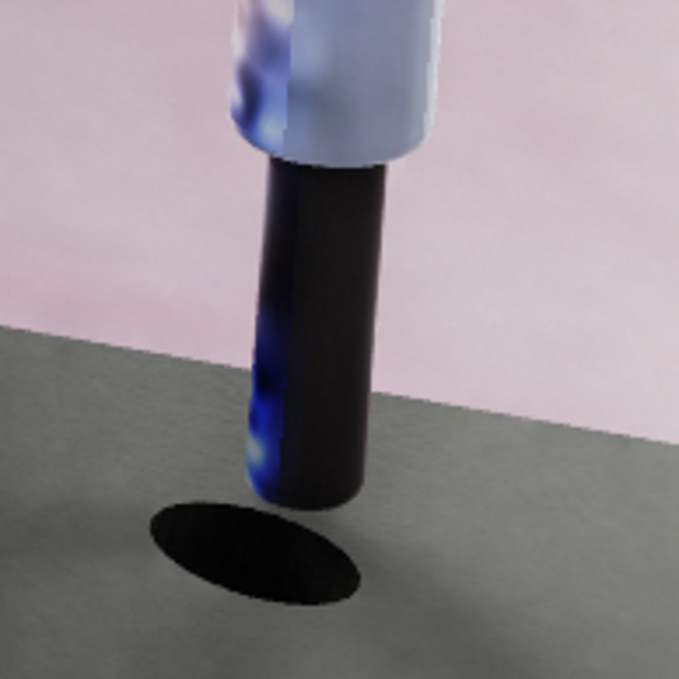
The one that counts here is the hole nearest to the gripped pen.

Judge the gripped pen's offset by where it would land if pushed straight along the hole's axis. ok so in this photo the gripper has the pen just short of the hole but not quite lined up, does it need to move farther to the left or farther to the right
farther to the left

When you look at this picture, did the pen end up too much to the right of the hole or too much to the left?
right

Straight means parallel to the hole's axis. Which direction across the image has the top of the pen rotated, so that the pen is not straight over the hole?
Left

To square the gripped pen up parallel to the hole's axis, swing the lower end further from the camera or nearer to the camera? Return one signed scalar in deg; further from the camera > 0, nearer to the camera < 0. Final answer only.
0

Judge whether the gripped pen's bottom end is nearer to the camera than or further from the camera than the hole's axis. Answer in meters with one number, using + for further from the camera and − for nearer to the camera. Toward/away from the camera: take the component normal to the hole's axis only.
0.004
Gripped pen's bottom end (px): [303, 495]
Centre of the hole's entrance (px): [255, 553]
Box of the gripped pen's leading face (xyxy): [243, 472, 363, 518]
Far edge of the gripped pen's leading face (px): [310, 473]
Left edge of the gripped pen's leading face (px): [243, 489]
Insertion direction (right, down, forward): [-0.27, 0.89, 0.37]
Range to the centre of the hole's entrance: 69.7 cm
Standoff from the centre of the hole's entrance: 0.002 m
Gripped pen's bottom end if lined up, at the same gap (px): [265, 520]
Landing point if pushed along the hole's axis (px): [293, 528]
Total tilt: 12 degrees
